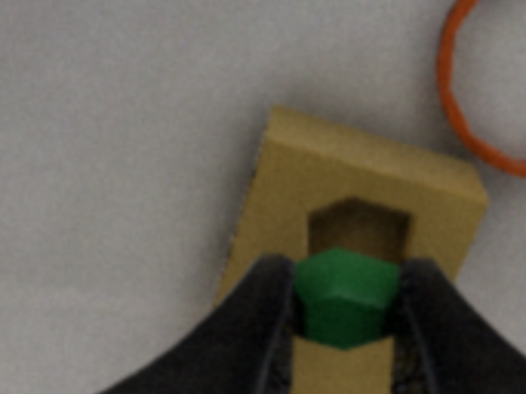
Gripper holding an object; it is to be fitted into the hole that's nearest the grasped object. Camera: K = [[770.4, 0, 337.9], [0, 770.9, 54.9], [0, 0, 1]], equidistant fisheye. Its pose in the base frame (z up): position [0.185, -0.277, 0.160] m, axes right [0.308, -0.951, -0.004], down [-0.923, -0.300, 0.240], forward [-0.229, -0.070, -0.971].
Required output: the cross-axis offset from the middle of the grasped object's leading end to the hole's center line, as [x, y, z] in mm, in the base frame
[-4.6, -4.5, 0.0]

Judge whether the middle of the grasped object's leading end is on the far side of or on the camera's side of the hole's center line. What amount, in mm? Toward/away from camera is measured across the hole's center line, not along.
camera's side, 6 mm

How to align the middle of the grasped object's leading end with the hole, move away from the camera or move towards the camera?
away

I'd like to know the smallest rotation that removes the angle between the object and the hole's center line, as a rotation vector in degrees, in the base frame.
[1, -1, 0]

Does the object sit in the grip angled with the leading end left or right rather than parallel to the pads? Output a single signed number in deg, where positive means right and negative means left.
+0.2

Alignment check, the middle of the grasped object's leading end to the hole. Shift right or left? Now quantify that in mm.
right, 3 mm

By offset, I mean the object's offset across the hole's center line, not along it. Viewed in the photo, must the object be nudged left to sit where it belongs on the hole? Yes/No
No

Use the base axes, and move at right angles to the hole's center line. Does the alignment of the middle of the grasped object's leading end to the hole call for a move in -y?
yes
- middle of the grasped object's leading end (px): [343, 283]
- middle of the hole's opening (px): [357, 243]
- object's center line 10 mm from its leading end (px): [342, 314]
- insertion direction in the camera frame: [0.00, -0.24, 0.97]
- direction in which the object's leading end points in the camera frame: [0.01, -0.22, 0.97]
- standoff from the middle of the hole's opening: 25 mm
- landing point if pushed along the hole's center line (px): [343, 218]
